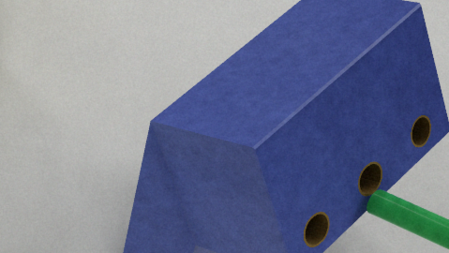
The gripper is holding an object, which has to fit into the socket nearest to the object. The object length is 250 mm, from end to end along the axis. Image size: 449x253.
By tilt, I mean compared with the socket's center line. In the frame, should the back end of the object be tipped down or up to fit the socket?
up
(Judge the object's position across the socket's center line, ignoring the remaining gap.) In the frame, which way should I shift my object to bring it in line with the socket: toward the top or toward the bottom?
top
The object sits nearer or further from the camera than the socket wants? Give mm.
Further, 2.2 mm.
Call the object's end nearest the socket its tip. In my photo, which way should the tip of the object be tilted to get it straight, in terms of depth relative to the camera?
Away from the camera
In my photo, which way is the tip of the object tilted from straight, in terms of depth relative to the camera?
Toward the camera
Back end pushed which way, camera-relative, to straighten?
Toward the camera.
